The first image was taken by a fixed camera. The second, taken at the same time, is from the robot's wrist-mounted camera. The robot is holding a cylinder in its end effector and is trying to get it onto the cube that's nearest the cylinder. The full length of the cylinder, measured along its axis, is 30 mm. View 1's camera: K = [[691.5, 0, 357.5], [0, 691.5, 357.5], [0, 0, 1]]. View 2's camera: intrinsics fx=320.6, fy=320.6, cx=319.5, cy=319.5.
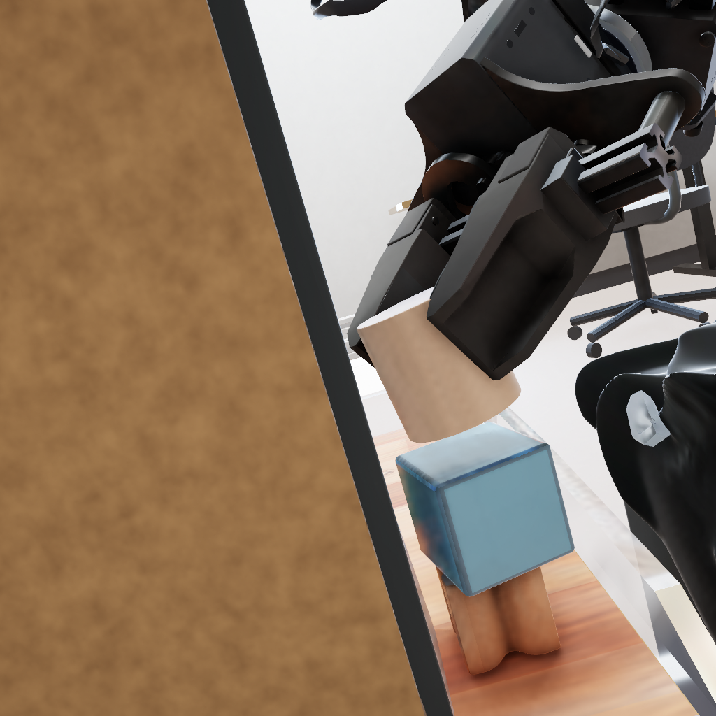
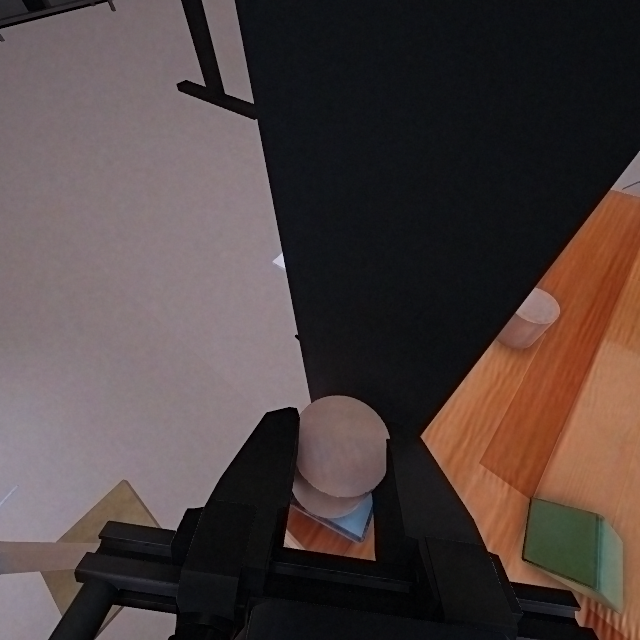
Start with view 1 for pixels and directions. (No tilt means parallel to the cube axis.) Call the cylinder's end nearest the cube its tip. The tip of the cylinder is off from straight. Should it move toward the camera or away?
away

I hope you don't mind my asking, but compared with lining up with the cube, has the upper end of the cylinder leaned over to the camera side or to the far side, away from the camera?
Far side

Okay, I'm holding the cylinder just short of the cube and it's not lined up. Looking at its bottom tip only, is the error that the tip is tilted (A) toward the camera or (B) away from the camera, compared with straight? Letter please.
A

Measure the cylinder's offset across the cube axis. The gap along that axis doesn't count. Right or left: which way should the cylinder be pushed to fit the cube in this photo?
It should be pushed to the left.

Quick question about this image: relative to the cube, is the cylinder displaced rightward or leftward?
It's displaced rightward.

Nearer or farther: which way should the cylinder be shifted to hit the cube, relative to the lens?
Farther

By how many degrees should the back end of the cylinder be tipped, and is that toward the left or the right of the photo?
10°, toward the right.
